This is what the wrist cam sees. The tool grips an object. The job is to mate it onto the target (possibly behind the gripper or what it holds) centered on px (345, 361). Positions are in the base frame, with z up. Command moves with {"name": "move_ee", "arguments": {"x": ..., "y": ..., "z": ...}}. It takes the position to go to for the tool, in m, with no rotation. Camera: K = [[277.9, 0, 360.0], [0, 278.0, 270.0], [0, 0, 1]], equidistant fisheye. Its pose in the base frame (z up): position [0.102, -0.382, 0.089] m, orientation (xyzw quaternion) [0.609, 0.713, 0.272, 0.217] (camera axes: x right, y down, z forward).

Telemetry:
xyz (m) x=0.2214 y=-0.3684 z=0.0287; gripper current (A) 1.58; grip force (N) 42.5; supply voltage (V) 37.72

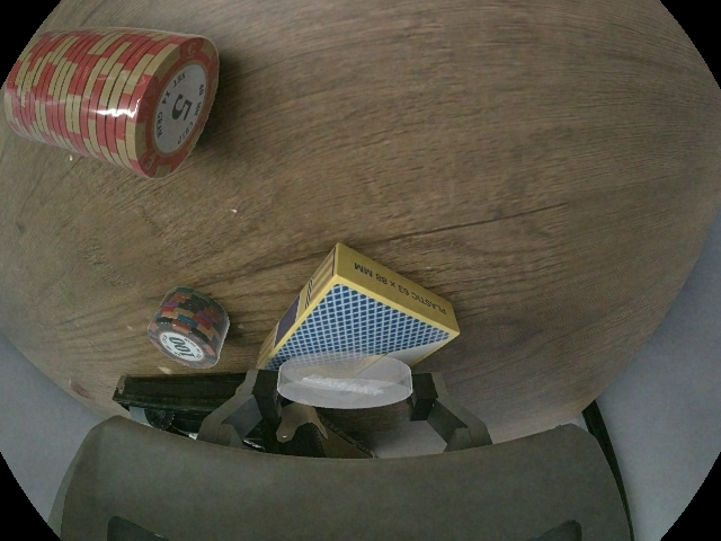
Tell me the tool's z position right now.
0.0287
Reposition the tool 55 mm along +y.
{"name": "move_ee", "arguments": {"x": 0.2214, "y": -0.3134, "z": 0.0287}}
